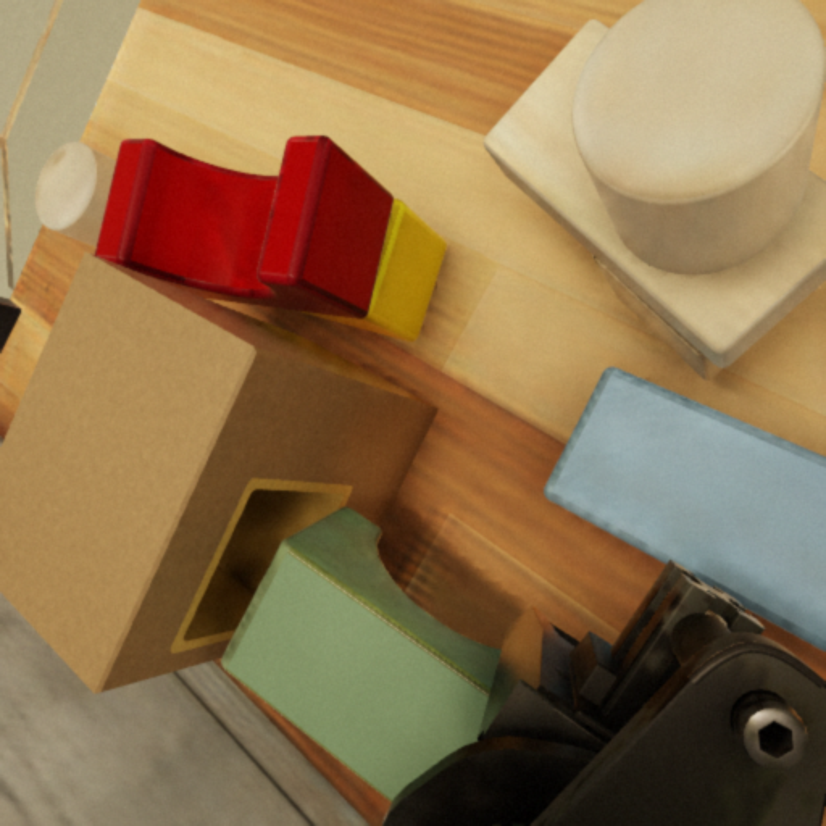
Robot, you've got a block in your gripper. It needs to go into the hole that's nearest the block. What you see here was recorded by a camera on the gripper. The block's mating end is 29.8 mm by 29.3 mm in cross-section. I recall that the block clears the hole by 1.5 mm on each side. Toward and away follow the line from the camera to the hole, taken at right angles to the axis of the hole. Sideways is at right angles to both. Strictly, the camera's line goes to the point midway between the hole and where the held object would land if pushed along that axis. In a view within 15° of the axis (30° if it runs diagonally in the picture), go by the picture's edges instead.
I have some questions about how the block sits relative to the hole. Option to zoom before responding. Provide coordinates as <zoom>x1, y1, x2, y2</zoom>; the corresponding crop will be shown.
<zoom>80, 346, 560, 826</zoom>
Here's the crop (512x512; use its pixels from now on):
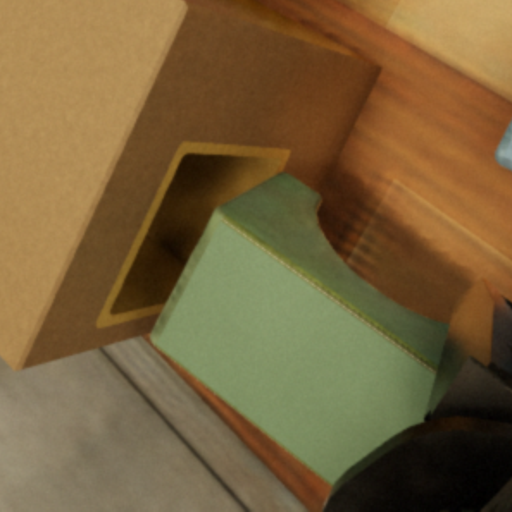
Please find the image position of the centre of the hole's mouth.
(203, 229)
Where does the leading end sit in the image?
(218, 247)
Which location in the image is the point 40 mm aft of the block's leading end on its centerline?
(392, 375)
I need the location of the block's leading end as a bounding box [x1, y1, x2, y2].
[143, 167, 283, 339]
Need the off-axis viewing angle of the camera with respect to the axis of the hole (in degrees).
60°
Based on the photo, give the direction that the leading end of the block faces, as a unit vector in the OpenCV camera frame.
[-0.82, -0.52, 0.23]
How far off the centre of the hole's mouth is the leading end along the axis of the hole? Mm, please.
5 mm
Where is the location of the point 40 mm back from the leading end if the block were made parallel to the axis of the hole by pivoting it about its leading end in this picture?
(385, 375)
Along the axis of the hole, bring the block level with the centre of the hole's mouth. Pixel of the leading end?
(200, 233)
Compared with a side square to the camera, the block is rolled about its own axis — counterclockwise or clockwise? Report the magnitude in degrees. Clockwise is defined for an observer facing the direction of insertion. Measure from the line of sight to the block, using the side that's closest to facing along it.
counterclockwise, 33°
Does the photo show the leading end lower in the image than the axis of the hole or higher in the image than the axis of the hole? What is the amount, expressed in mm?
lower, 1 mm
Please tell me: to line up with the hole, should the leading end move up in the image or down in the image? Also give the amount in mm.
up, 1 mm
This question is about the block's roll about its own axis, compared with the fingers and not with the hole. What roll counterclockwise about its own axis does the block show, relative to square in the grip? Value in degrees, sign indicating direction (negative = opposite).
8
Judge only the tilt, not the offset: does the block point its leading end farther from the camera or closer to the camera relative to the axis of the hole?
closer
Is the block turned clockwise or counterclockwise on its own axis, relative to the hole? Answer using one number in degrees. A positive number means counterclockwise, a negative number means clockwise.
8
